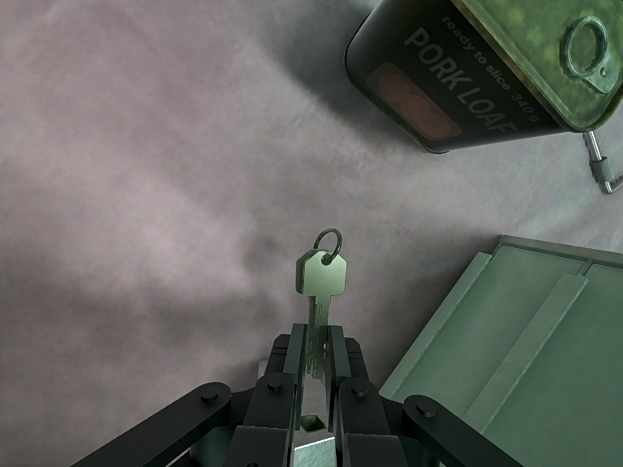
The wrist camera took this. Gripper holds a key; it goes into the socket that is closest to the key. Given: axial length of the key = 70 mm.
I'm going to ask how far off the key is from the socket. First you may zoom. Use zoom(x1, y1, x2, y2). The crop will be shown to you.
zoom(240, 290, 400, 450)
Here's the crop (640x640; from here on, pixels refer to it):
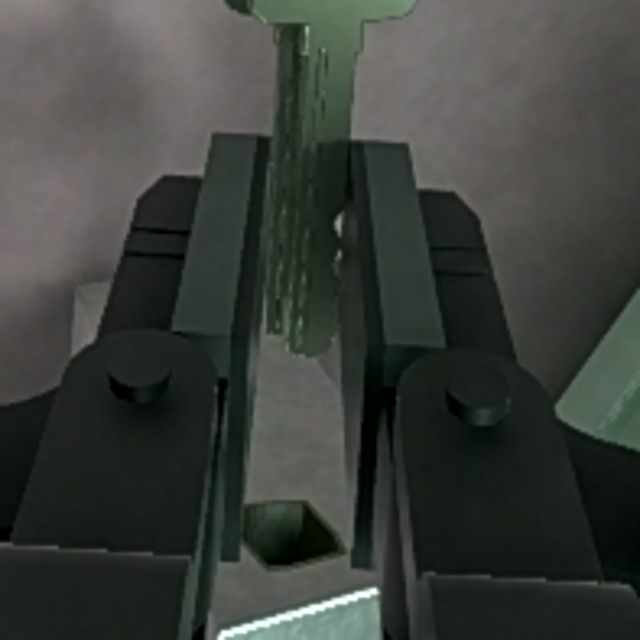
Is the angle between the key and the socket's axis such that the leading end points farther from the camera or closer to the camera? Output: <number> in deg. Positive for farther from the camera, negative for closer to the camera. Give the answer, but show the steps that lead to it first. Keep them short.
If it were straight, the key would be seen about 57° from end-on
It's seen about 57° from end-on
Its tail end leans 57 - 57 = 0°
Answer: 0
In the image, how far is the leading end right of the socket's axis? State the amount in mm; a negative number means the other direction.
-0.7
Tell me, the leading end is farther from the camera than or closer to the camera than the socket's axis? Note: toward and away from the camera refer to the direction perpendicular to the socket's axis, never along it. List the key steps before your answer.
Leading end at (294, 344), socket at (283, 531)
Gap along the axis ≈ 20.0 mm
Pushed straight in, it lands at (280, 500)
Its miss has a component of 30.3 px farther from the camera
Scale that way ≈ 6.51 px/mm
Offset = 30.3 / 6.51 = 4.7 mm
Answer: farther
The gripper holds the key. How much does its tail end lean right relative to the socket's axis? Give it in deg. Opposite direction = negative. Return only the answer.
-1
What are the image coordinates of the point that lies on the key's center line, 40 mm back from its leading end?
(317, 13)
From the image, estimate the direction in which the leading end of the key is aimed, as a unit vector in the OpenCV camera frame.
[-0.06, 0.99, 0.12]
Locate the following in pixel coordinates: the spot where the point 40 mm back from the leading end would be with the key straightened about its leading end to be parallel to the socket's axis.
(325, 14)
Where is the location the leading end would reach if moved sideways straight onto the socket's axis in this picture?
(298, 370)
